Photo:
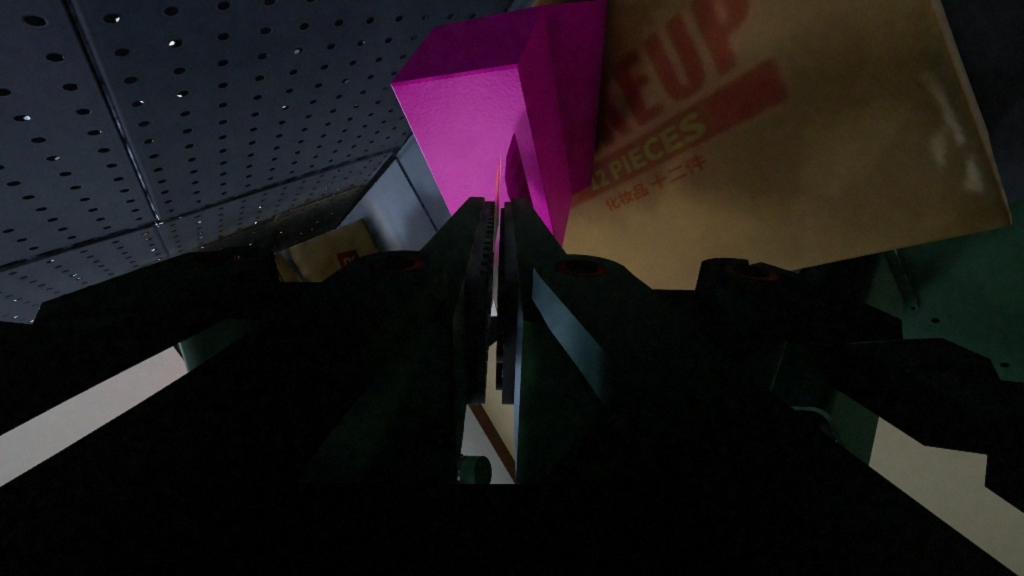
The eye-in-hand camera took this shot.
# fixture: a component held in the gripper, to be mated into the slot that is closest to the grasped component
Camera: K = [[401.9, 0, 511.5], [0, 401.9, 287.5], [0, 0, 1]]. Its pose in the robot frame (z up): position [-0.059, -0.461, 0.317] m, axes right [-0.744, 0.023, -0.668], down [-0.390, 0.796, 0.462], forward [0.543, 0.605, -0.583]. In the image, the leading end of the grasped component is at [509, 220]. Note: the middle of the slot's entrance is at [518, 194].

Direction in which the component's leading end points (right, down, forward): [-0.01, -0.61, 0.79]
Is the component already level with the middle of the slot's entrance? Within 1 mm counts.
No
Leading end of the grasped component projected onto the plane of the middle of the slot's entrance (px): [517, 193]
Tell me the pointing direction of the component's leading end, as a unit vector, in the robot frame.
[0.68, -0.01, -0.74]
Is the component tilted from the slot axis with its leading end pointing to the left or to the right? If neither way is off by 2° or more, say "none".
Left
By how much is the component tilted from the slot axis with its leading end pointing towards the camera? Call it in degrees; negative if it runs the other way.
-18.9
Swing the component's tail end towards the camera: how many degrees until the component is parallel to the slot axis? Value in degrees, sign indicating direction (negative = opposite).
-18.9
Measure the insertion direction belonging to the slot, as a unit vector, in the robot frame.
[0.46, -0.28, -0.84]
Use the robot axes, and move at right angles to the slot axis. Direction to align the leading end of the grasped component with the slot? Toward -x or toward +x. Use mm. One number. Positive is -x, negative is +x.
0.4
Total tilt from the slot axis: 20.7°
